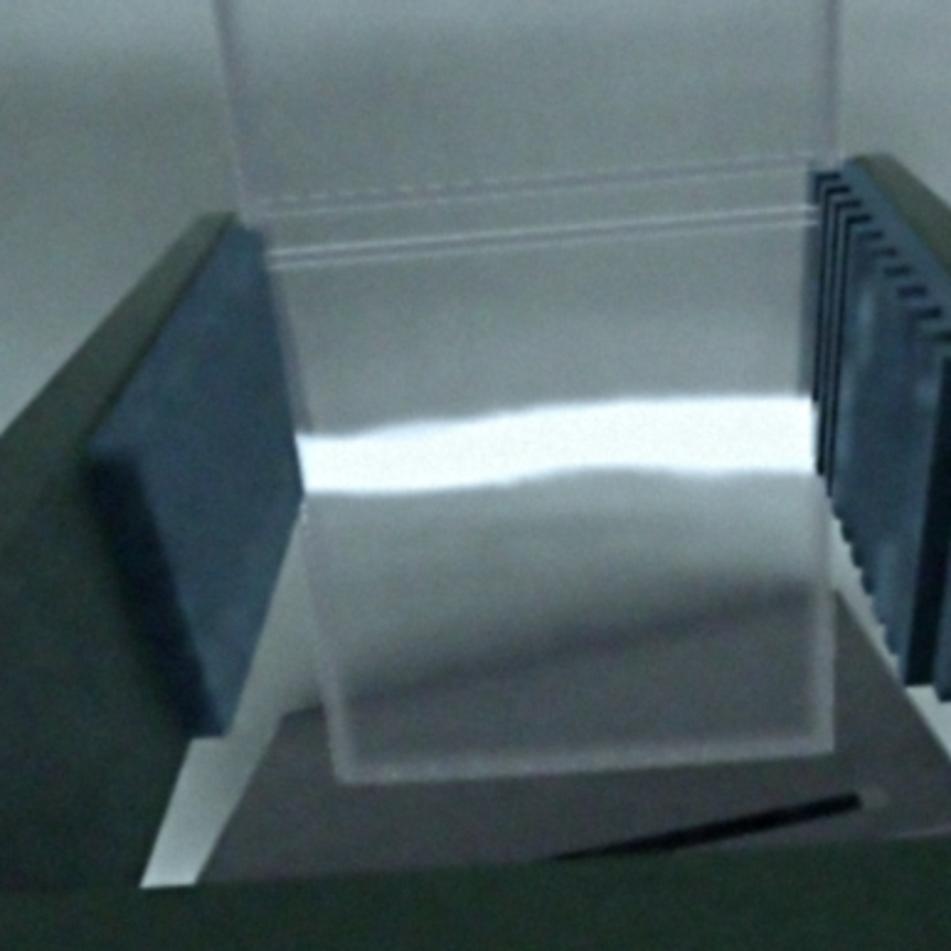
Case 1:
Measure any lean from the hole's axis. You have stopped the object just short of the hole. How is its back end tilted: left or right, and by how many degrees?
Right, 9°
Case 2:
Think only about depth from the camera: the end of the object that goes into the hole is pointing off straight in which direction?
Away from the camera
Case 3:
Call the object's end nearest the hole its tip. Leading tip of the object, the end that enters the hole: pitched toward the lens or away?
Away
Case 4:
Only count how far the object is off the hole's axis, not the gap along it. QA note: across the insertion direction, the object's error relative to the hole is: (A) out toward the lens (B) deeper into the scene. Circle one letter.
B
